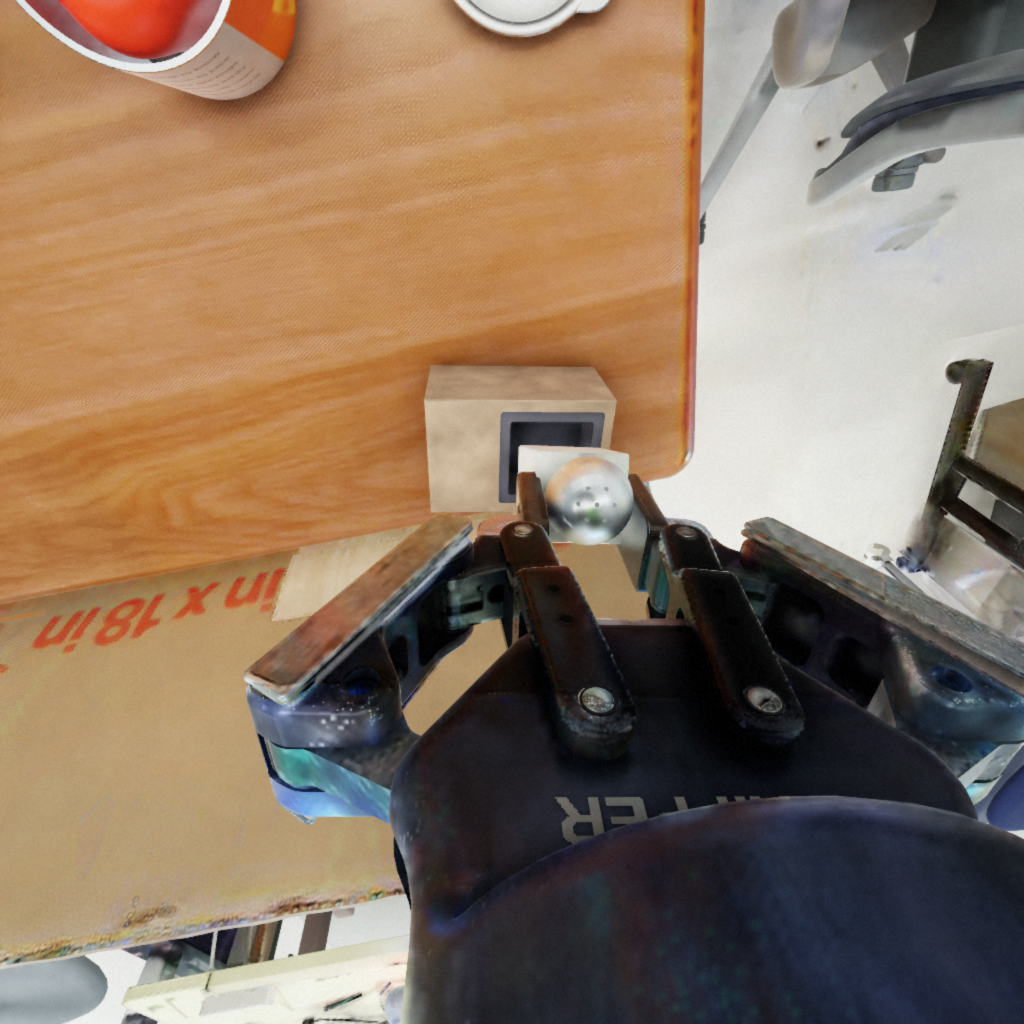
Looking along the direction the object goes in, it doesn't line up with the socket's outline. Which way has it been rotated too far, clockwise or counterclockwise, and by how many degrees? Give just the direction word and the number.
clockwise 2
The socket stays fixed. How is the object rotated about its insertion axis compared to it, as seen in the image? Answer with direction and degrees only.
clockwise 2 degrees
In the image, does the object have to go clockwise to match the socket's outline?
No.
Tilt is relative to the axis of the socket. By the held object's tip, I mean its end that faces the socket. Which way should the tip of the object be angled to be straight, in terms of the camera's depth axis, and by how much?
Toward the camera, 26°
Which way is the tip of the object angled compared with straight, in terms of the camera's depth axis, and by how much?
Away from the camera, 26°
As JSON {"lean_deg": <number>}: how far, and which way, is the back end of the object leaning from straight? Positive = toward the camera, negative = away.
{"lean_deg": 26}
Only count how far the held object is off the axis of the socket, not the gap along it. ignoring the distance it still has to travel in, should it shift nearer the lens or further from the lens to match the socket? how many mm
nearer the lens, 6.9 mm
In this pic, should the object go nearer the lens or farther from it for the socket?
Nearer
